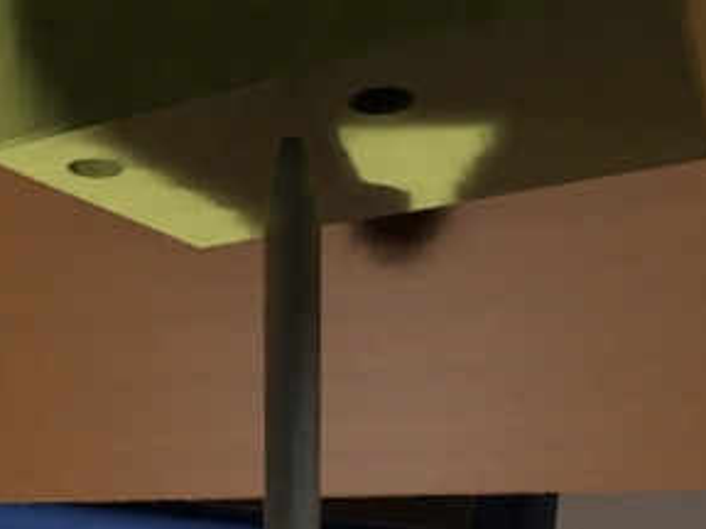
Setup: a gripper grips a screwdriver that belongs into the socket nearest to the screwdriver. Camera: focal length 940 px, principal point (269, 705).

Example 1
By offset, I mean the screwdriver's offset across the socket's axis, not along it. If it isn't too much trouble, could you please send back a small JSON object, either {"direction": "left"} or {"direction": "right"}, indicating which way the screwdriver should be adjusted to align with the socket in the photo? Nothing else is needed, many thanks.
{"direction": "right"}
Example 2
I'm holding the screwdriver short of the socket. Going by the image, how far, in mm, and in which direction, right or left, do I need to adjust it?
7 mm, right
